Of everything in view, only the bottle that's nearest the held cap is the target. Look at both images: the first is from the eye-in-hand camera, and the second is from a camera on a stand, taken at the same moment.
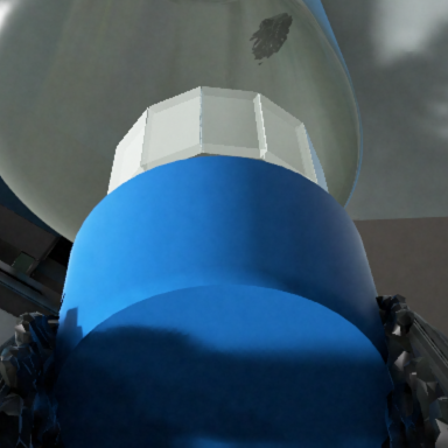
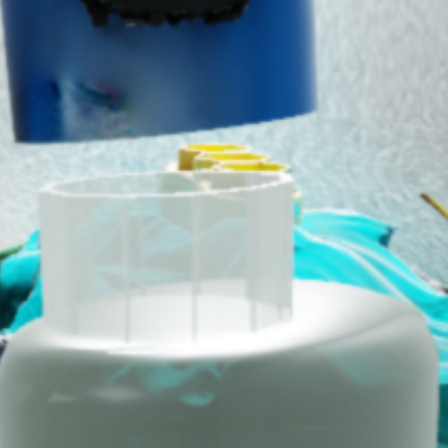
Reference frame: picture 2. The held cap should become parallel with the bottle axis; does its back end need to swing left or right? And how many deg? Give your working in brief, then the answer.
Leading end at (162, 124)
10 mm back along its center line: (156, 43)
If it were straight, that would be at (161, 43)
The difference has a component of 4.7 px left
At about 8.11 px/mm, that's 4.7 / 8.11 = 0.6 mm
Its back end leans asin(0.6 / 10) = 3° that way, so its leading end points right
Final answer: 3° right
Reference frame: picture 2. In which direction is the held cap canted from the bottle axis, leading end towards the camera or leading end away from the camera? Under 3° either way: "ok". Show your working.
If it were straight, the held cap would be seen about 87° from end-on
It's seen about 86° from end-on
Its back end leans 87 - 86 = 1° towards the camera, so its leading end points away from the camera
Final answer: ok
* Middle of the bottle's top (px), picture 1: (218, 248)
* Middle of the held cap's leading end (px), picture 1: (217, 282)
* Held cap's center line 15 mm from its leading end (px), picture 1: (221, 370)
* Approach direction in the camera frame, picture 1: [0.01, -0.43, 0.90]
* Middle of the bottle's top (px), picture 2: (164, 182)
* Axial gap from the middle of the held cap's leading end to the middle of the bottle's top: 7.3 mm
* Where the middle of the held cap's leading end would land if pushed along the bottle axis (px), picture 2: (163, 181)
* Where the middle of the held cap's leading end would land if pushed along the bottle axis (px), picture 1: (216, 249)
